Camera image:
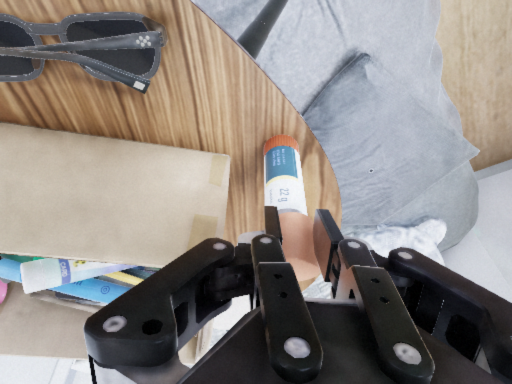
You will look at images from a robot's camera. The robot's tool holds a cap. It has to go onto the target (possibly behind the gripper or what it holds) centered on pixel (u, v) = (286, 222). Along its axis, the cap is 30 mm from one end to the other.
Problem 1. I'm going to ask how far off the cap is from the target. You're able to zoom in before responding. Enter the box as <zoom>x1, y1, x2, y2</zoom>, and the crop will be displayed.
<zoom>240, 180, 350, 290</zoom>
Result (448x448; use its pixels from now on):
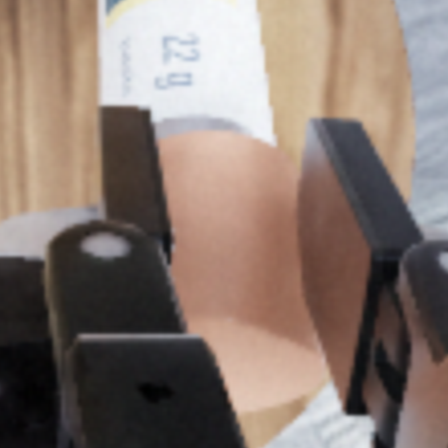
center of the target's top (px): (189, 171)
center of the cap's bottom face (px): (205, 189)
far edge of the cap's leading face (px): (208, 242)
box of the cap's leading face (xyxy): [109, 129, 300, 242]
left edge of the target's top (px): (101, 177)
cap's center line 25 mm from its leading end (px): (215, 342)
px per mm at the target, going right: 6.5
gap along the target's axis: 8.4 mm
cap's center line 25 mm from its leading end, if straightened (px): (217, 341)
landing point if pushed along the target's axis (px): (201, 144)
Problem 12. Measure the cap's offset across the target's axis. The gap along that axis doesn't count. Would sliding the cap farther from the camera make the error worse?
No
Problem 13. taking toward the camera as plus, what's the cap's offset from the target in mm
+6.6 mm
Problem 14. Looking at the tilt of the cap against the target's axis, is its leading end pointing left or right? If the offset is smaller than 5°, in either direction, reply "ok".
ok
